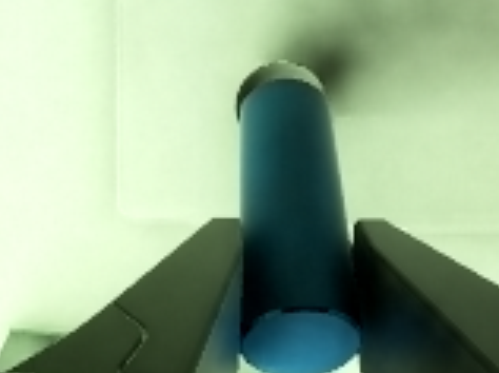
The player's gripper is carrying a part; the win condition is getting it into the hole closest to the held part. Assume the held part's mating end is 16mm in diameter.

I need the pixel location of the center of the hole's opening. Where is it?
(281, 106)

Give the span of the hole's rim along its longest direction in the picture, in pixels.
90 px

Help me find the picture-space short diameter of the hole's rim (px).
86 px

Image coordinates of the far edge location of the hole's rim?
(290, 147)

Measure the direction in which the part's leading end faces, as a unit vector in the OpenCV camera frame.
[0.02, -0.56, 0.82]

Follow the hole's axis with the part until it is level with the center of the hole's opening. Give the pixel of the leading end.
(282, 100)

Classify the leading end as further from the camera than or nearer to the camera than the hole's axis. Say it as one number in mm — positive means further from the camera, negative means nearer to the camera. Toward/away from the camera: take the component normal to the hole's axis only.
-1.0

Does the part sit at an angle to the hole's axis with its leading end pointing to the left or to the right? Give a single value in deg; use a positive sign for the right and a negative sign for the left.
5

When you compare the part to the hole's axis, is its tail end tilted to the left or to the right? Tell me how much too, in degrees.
Left, 5 deg

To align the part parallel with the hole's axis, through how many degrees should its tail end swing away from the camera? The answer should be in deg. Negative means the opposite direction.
-19

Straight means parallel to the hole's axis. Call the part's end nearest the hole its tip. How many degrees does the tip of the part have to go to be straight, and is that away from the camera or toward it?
19°, away from the camera
